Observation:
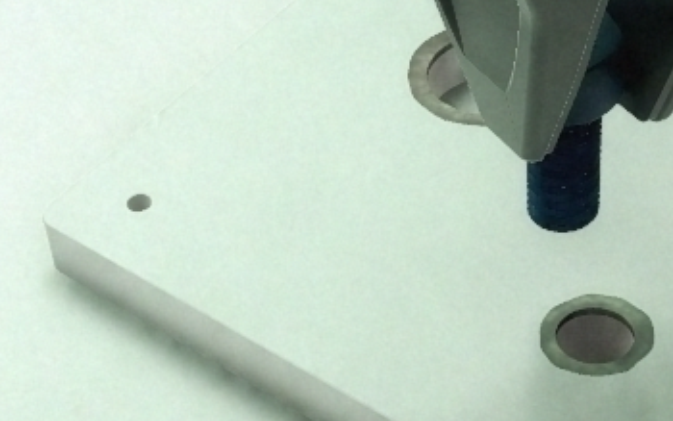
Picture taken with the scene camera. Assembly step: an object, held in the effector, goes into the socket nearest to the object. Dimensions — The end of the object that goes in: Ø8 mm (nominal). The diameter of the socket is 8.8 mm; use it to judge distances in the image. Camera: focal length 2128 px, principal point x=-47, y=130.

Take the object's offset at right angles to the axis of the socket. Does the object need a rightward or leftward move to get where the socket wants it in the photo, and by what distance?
Rightward, 3 mm
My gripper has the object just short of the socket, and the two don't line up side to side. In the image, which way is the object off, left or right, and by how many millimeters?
Left, 3 mm
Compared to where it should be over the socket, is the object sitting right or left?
left
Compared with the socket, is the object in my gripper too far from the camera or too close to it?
It's too far from the camera.
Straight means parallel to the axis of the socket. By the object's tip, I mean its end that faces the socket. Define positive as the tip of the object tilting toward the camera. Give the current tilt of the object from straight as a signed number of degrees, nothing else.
-3.9
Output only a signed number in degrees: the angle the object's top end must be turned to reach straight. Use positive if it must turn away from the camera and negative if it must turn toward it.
3.9
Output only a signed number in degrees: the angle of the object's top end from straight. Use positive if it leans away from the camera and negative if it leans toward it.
-3.9
